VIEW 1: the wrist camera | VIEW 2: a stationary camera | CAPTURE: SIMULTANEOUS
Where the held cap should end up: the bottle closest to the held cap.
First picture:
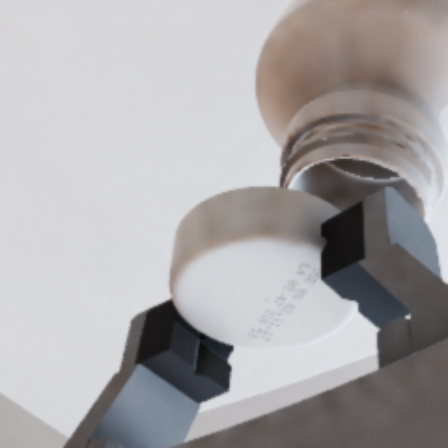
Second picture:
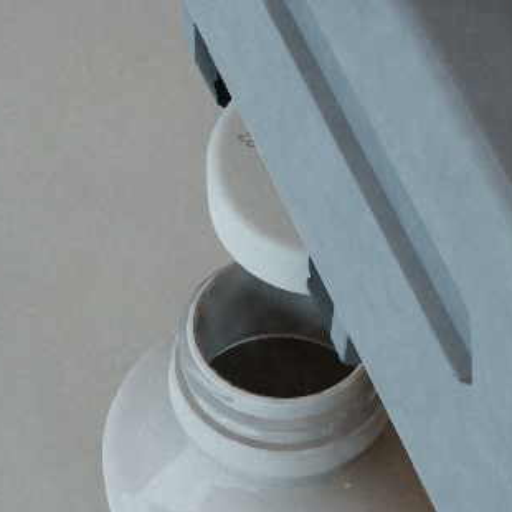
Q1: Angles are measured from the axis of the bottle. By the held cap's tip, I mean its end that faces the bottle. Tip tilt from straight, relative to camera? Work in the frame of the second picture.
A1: 13° away from the camera.
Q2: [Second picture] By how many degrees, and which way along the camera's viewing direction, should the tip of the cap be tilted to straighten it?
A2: 13° toward the camera
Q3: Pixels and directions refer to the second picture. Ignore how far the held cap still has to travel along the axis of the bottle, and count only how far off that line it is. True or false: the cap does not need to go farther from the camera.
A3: True
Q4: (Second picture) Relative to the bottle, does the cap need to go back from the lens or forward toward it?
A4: Forward toward the lens, 14.7 mm.
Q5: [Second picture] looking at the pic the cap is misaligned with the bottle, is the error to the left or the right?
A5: to the right
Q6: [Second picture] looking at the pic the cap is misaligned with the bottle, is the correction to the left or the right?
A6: to the left
